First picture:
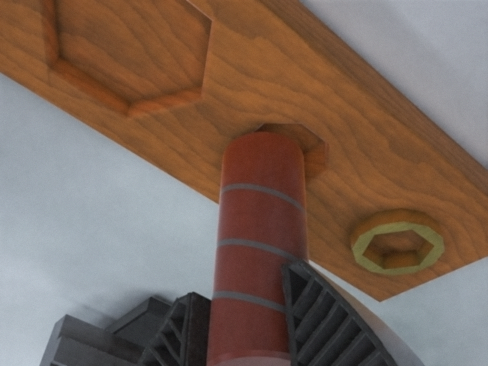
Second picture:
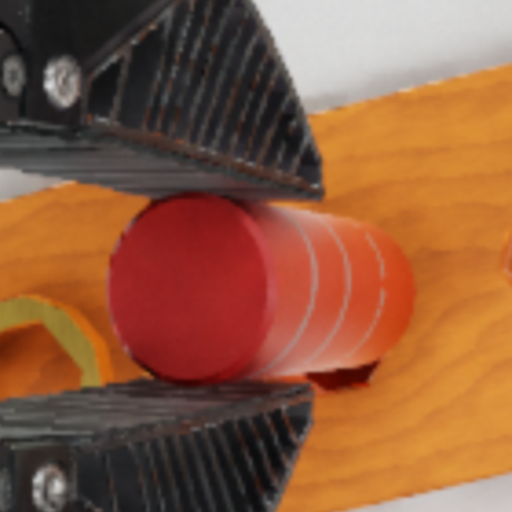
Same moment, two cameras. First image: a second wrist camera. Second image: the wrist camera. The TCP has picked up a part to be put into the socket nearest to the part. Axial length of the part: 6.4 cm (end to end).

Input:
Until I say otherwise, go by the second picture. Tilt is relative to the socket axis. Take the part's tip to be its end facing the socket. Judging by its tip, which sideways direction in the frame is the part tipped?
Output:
Right
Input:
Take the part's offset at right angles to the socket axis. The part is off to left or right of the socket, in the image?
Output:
Right
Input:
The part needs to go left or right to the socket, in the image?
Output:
Left
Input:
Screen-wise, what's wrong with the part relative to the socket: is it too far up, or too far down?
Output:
It's too far up on the screen.
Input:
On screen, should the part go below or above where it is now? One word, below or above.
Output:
below
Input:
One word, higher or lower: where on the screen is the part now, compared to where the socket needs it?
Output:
higher
